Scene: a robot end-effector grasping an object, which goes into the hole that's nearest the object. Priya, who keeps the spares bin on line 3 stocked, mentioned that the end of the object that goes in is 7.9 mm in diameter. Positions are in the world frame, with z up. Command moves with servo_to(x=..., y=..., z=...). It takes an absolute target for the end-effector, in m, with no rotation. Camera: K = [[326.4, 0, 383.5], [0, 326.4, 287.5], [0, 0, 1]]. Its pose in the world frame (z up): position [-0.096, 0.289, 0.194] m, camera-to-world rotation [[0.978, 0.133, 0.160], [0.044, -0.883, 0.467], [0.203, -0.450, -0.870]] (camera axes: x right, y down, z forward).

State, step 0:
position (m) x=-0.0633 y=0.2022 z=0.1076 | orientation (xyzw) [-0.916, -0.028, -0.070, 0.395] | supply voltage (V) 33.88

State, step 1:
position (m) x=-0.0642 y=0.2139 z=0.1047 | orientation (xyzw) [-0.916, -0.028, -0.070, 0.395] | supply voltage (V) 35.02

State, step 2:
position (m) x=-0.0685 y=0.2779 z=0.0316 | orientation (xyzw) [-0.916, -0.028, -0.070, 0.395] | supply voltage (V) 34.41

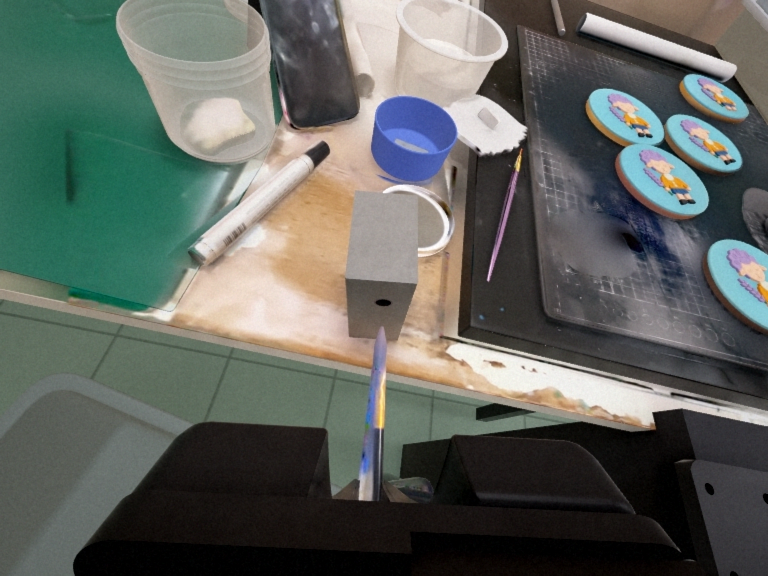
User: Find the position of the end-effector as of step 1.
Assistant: x=-0.0642 y=0.2139 z=0.1047
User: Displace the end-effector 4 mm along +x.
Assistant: servo_to(x=-0.0645, y=0.2779, z=0.0316)
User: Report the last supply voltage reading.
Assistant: 34.41 V
